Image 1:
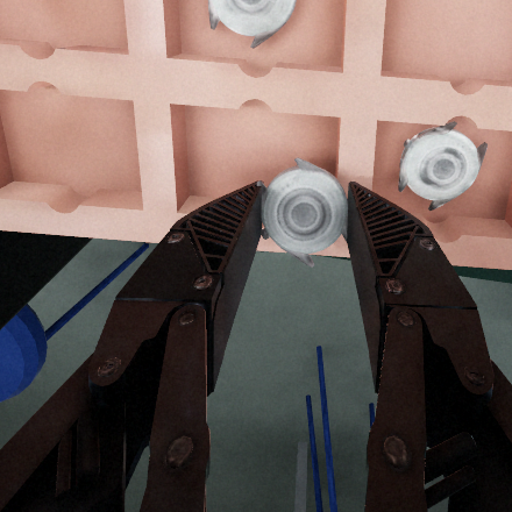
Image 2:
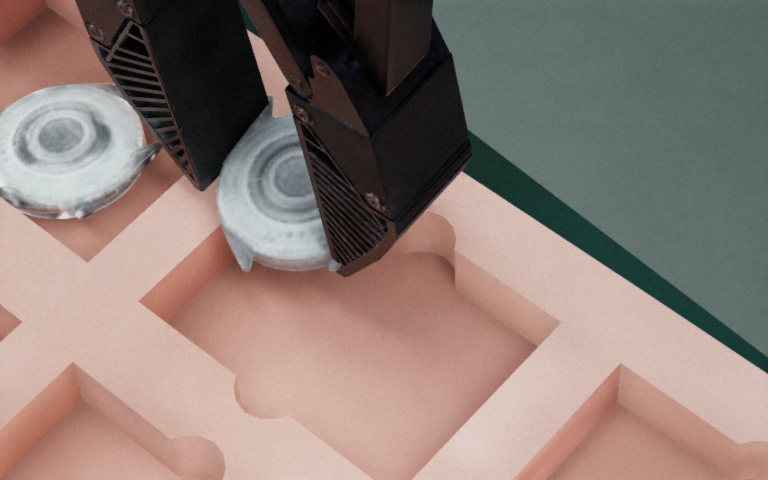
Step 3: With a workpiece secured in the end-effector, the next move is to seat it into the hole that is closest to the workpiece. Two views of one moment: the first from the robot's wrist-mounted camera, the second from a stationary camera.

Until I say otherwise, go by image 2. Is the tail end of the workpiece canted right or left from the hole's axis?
Left
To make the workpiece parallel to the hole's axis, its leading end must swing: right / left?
Left
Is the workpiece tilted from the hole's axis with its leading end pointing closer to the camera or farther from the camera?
Farther
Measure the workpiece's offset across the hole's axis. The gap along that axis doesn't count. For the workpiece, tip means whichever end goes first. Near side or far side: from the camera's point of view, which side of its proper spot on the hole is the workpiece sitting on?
Far side
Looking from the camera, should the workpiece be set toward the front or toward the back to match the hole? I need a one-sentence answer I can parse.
It should be set toward the front.
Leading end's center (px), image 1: x=305, y=205
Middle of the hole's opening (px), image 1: x=256, y=166
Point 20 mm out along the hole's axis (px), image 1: x=247, y=188
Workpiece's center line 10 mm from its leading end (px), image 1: x=304, y=214
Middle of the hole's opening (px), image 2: x=347, y=311
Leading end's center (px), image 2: x=306, y=198
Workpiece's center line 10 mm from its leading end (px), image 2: x=298, y=177
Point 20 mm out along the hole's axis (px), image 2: x=341, y=259
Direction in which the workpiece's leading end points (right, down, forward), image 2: [0.16, 0.50, 0.85]
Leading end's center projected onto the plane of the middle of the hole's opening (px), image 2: x=309, y=219
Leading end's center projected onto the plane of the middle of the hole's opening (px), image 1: x=305, y=195
